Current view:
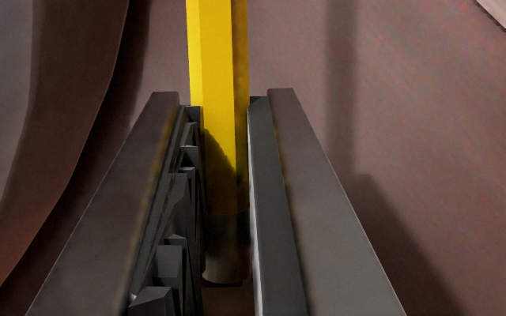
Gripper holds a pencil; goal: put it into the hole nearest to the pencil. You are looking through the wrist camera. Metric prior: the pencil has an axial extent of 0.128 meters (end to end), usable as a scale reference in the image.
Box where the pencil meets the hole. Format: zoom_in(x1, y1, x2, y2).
zoom_in(60, 56, 320, 316)
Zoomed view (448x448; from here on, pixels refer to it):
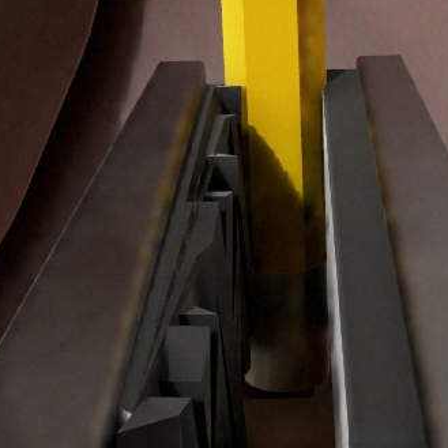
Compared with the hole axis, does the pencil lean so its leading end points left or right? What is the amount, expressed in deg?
0 degrees
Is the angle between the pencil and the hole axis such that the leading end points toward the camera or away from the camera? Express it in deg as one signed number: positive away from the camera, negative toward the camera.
-1
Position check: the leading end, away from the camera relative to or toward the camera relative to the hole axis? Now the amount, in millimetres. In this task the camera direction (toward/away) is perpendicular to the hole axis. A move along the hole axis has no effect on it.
Toward, 4.2 mm
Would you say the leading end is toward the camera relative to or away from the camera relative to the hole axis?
Toward
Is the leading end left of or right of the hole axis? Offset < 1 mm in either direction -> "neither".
neither
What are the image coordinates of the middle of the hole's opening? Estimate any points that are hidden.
[282, 375]
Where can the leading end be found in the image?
[287, 373]
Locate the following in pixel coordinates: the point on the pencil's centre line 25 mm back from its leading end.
[275, 77]
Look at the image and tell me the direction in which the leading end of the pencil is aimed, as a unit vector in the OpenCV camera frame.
[0.03, 0.98, 0.21]
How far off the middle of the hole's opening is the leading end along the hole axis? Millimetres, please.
2.0 mm
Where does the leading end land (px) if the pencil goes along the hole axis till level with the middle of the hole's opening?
[287, 395]
